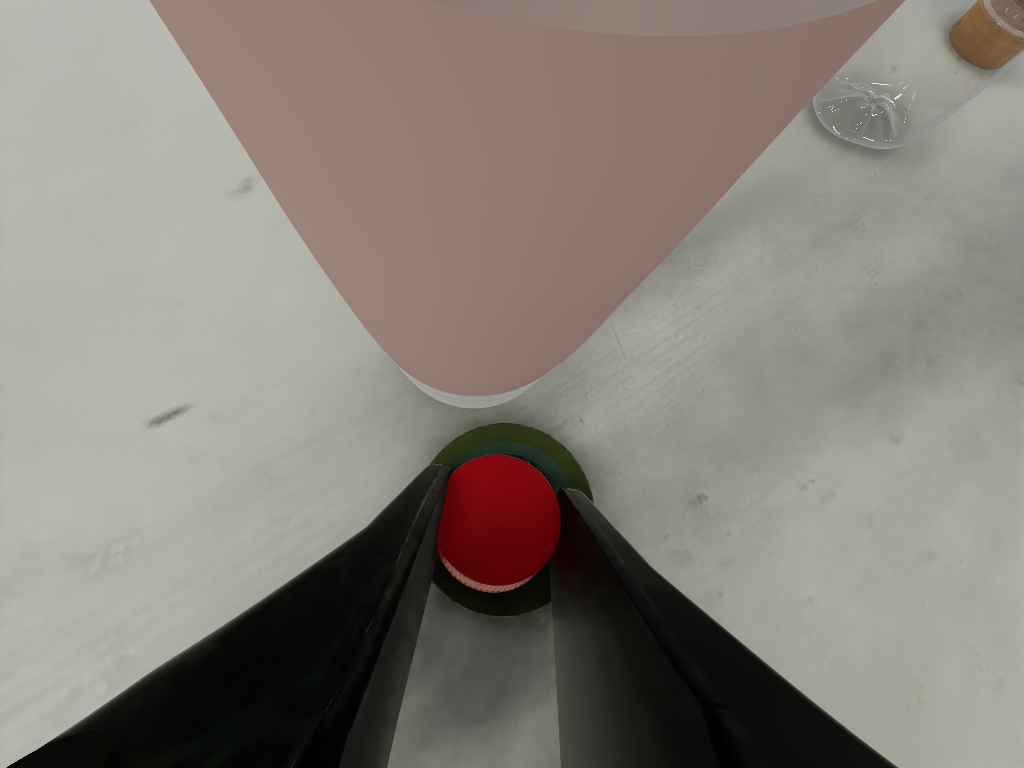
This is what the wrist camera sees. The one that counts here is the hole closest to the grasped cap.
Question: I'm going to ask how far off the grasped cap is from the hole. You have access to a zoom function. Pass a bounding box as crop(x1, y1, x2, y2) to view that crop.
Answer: crop(370, 400, 620, 650)
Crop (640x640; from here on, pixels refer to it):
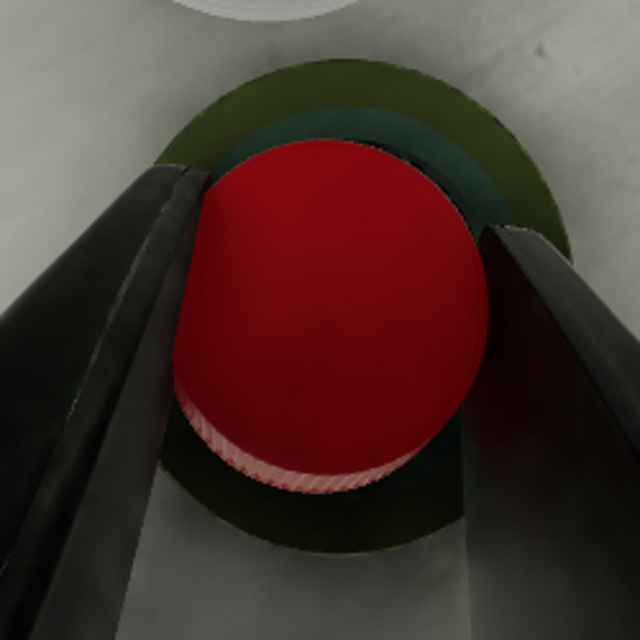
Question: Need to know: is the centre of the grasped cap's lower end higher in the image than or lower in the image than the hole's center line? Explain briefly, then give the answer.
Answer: Leading end at [319, 318], hole at [349, 292]
Gap along the axis ≈ 9.4 mm
Pushed straight in, it lands at [313, 308]
Its miss has a component of 15.5 px toward the bottom of the picture
Scale that way ≈ 9.33 px/mm
Offset = 15.5 / 9.33 = 1.7 mm
=> Lower
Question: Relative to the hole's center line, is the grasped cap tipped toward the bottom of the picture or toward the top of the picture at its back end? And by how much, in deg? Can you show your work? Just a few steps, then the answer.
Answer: Leading end at [319, 318]
10 mm back along its center line: [329, 291]
If it were straight, that would be at [326, 332]
The difference has a component of 39.7 px toward the top of the picture
At about 11.31 px/mm, that's 39.7 / 11.31 = 3.5 mm
Its back end leans asin(3.5 / 10) = 20° that way, so its leading end points toward the bottom of the picture
=> Up, 20°
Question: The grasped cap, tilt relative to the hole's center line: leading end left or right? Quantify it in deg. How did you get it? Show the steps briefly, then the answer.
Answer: Leading end at [319, 318]
10 mm back along its center line: [329, 291]
If it were straight, that would be at [326, 332]
The difference has a component of 3.0 px right
At about 10.62 px/mm, that's 3.0 / 10.62 = 0.3 mm
Its back end leans asin(0.3 / 10) = 2° that way, so its leading end points left
=> Left, 2°
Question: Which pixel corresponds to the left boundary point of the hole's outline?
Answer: [196, 294]
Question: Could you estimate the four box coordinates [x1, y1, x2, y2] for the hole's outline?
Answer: [196, 139, 497, 459]
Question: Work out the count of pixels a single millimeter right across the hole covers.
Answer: 8.7
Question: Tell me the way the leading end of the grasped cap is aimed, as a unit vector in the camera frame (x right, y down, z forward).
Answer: [-0.13, 0.57, 0.81]
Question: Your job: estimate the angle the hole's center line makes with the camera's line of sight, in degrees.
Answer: 8°
